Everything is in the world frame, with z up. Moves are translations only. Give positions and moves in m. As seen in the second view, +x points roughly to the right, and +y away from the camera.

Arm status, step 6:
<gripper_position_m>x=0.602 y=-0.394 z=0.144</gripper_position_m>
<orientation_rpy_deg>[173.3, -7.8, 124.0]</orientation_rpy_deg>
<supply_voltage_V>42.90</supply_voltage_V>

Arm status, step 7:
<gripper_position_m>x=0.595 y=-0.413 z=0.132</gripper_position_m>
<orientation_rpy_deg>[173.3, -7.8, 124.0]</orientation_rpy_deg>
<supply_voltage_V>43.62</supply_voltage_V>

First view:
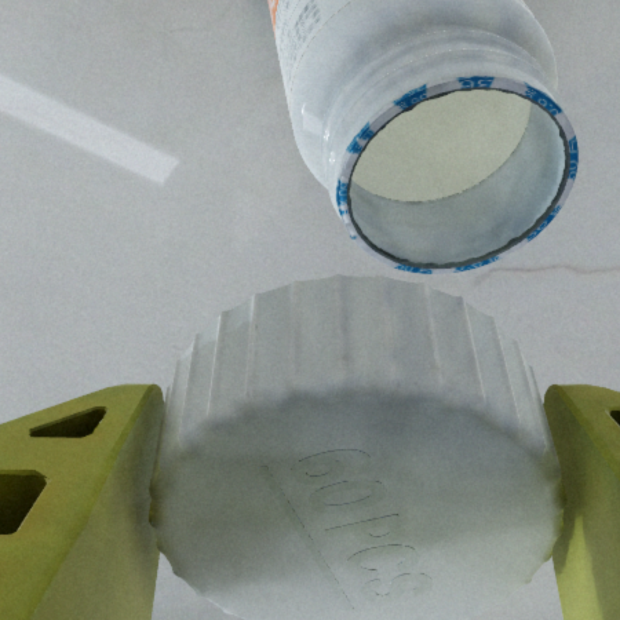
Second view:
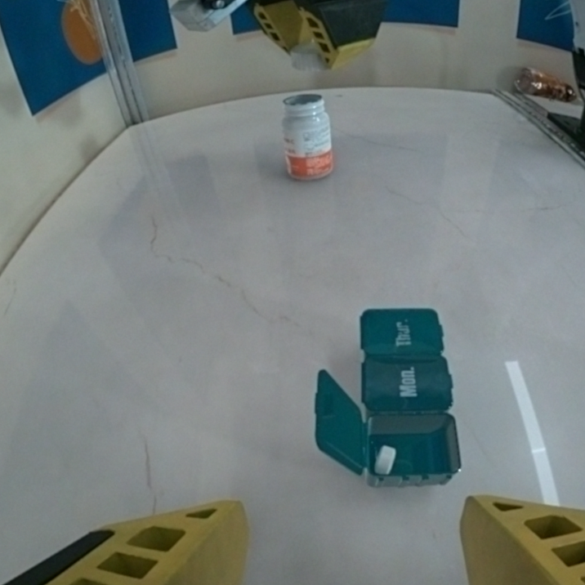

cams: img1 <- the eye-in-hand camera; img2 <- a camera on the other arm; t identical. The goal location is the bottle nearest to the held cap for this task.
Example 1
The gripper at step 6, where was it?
x=0.602 y=-0.394 z=0.144
